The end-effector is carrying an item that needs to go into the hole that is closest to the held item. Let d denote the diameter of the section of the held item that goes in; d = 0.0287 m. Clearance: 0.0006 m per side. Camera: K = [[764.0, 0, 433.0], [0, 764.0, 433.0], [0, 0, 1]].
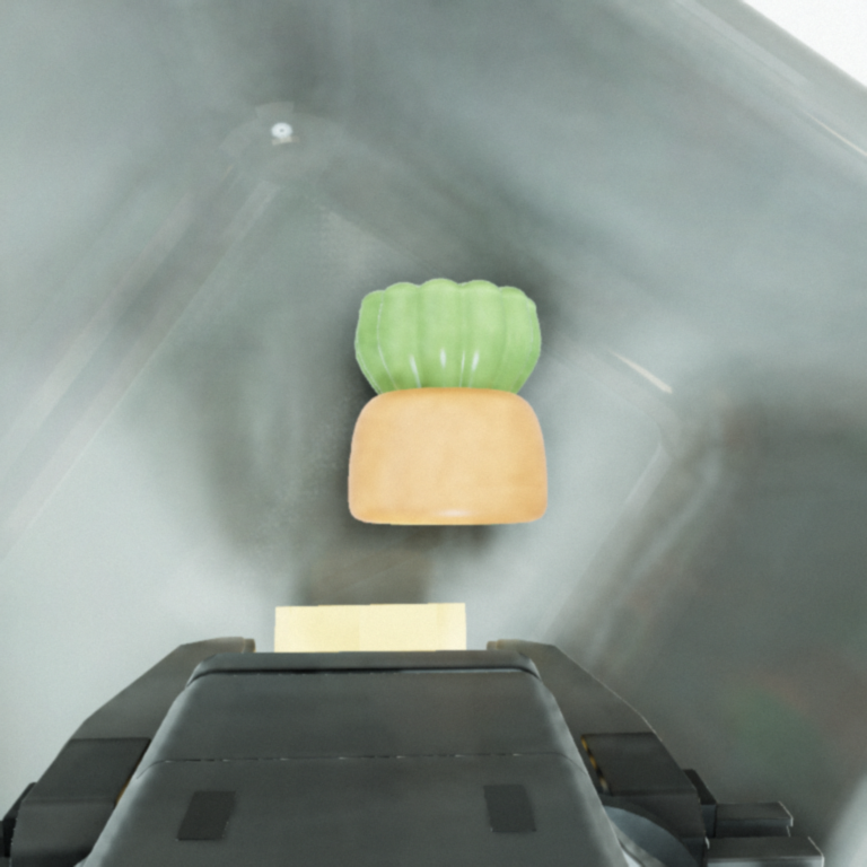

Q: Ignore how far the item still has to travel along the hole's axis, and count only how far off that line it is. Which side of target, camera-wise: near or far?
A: Near.

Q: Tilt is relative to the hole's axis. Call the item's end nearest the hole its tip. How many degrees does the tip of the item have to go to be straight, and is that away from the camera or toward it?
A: 8°, toward the camera

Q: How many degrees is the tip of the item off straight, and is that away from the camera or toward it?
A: 8°, away from the camera

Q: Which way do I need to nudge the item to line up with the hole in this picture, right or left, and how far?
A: Right, 13.4 mm

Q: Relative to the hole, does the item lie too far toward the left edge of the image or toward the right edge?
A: It lies too far toward the left edge.

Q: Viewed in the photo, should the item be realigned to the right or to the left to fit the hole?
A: Right
